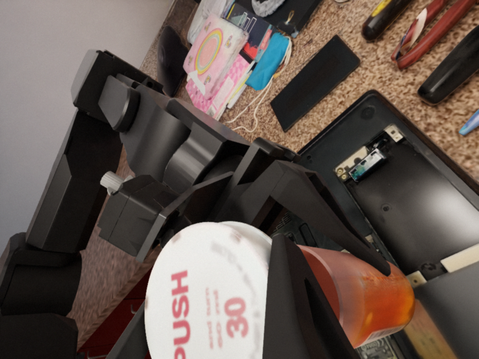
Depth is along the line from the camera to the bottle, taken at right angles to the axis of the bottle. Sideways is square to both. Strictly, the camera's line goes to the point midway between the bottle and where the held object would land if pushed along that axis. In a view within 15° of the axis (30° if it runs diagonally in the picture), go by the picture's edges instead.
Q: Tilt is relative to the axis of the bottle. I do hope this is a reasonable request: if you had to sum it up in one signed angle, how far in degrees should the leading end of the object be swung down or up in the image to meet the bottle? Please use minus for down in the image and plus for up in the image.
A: -6°

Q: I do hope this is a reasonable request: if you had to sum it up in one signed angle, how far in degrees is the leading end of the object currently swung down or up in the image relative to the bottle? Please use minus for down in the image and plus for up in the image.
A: +6°

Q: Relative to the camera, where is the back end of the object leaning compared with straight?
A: Toward the camera
